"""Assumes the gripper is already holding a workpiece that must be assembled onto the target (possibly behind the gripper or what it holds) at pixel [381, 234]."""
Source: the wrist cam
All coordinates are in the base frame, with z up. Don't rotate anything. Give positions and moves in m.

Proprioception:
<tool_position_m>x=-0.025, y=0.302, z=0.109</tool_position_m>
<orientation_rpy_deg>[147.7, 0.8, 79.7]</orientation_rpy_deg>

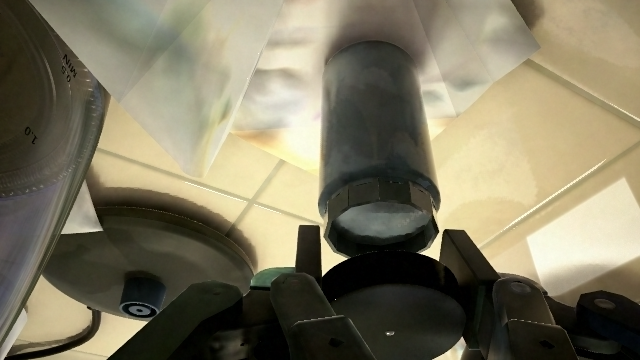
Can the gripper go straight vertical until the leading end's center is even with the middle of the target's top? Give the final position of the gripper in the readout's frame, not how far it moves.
x=-0.025, y=0.302, z=0.087
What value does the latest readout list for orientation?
[147.7, 0.8, 79.7]
